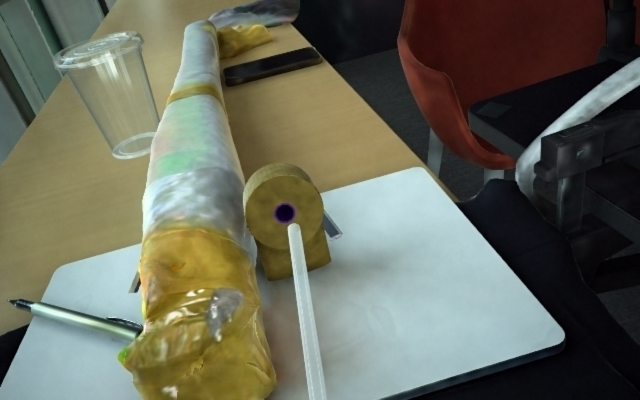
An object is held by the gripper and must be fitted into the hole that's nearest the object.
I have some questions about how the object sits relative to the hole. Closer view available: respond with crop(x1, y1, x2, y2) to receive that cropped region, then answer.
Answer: crop(220, 150, 340, 270)
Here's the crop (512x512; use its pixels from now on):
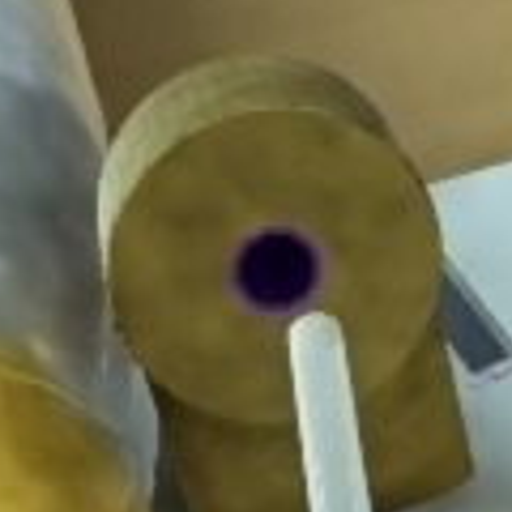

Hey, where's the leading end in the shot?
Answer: [315, 333]

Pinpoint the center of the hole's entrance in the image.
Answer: [277, 270]

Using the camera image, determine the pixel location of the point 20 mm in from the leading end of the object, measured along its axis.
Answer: [332, 456]

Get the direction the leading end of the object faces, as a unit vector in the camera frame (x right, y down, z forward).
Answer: [-0.13, -0.59, 0.79]

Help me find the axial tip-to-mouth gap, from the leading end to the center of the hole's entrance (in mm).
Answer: 33.0 mm

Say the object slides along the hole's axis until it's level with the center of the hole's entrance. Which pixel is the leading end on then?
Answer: [280, 238]

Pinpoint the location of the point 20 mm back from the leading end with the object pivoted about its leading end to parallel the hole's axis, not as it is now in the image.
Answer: [340, 403]

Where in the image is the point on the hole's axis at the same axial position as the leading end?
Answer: [310, 368]

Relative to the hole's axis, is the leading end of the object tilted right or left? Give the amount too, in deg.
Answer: Right, 7°

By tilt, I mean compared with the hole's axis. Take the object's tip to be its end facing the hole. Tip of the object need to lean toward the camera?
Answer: No

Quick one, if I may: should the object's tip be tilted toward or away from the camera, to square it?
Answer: Away

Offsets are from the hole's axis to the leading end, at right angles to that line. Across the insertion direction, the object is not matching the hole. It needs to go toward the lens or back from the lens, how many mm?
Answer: Back from the lens, 3.8 mm.

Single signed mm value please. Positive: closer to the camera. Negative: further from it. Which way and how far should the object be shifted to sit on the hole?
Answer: -3.8
